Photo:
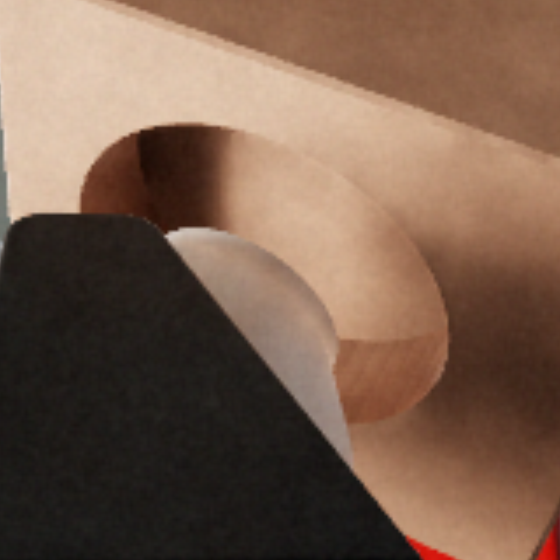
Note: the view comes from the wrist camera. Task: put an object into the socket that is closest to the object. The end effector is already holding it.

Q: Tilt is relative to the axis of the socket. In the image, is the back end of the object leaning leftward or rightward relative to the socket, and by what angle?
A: Leftward, 1.8°

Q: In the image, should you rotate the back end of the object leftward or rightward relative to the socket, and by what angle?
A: Rightward, 1.8°

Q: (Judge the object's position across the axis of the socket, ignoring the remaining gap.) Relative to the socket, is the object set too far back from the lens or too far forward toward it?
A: Too far forward toward the lens, 1.9 mm.
